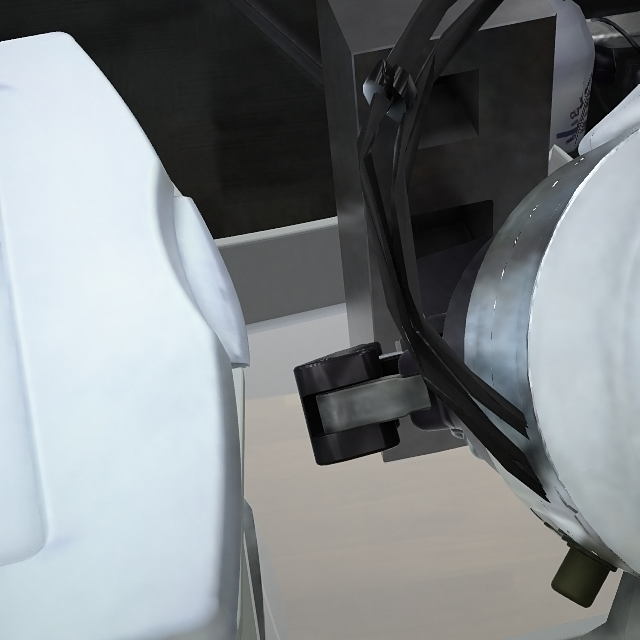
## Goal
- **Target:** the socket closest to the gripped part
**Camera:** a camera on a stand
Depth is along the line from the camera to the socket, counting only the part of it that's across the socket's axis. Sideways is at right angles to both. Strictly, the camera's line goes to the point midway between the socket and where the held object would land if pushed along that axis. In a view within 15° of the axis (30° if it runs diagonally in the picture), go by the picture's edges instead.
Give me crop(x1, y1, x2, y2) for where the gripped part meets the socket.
crop(340, 160, 570, 390)
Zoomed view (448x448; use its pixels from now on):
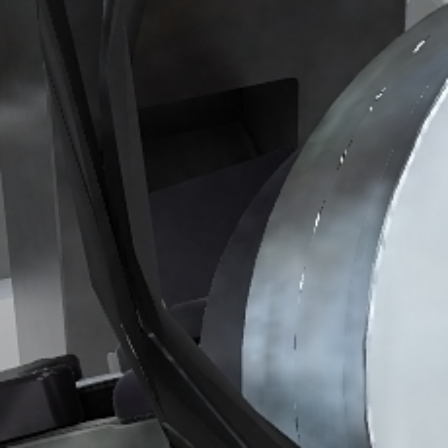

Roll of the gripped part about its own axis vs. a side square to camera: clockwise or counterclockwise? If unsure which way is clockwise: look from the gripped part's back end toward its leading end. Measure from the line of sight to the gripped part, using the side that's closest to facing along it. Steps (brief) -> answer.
Across its leading end, its midline runs from [123, 255] to [298, 197]
Square to the camera, that would run from [125, 261] to [297, 191]
So it's rolled about 7° clockwise
Answer: Clockwise

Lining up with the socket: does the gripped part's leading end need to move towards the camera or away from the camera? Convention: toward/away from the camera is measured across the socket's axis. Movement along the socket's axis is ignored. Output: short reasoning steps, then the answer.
Leading end at [211, 226], socket at [199, 175]
Gap along the axis ≈ 6.1 mm
Pushed straight in, it lands at [201, 205]
Its miss has a component of 27.6 px away from the camera
Scale that way ≈ 3.91 px/mm
Offset = 27.6 / 3.91 = 7.1 mm
Answer: Towards

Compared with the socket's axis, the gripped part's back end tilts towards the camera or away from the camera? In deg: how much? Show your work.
Leading end at [211, 226]
10 mm back along its center line: [228, 268]
If it were straight, that would be at [227, 262]
The difference has a component of 6.6 px away from the camera
At about 3.85 px/mm, that's 6.6 / 3.85 = 1.7 mm
Its back end leans asin(1.7 / 10) = 10° that way, so its leading end points towards the camera
Answer: 10° away

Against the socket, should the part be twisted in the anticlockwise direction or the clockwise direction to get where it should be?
clockwise

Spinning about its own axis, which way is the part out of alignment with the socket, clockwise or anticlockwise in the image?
It's out anticlockwise.
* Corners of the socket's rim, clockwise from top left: [95, 118], [299, 75], [296, 229], [104, 271]
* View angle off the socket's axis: 44°
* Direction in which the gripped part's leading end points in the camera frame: [-0.25, -0.78, 0.58]
